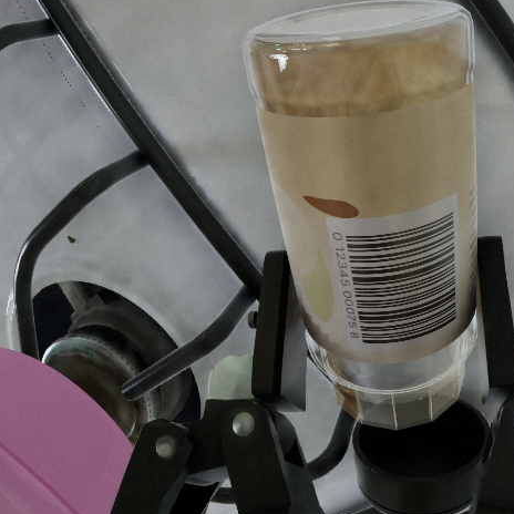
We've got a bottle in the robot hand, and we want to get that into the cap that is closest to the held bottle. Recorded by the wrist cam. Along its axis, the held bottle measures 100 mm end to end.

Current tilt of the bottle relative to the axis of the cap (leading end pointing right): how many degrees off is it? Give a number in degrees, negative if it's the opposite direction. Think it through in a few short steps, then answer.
Leading end at (397,377)
50 mm back along its center line: (381,231)
If it were straight, that would be at (388,211)
The difference has a component of 7.5 px left
At about 4.15 px/mm, that's 7.5 / 4.15 = 1.8 mm
Its back end leans asin(1.8 / 50) = 2° that way, so its leading end points right
=> +2

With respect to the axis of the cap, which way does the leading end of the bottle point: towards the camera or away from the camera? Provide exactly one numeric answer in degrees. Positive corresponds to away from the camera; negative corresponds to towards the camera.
+13

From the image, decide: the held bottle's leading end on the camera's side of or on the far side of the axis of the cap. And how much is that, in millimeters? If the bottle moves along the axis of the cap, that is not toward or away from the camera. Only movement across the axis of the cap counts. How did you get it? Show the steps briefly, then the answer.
Leading end at (397,377), cap at (421,432)
Gap along the axis ≈ 23.9 mm
Pushed straight in, it lands at (400,438)
Its miss has a component of 4.6 px towards the camera
Scale that way ≈ 2.06 px/mm
Offset = 4.6 / 2.06 = 2.2 mm
=> 2.2 mm to the camera's side

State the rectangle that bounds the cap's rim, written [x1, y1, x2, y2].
[357, 395, 485, 477]

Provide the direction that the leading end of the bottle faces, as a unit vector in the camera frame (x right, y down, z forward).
[0.11, 0.87, 0.49]

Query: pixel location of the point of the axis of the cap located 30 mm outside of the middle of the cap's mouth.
(419,354)

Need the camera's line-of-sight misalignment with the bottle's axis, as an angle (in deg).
42
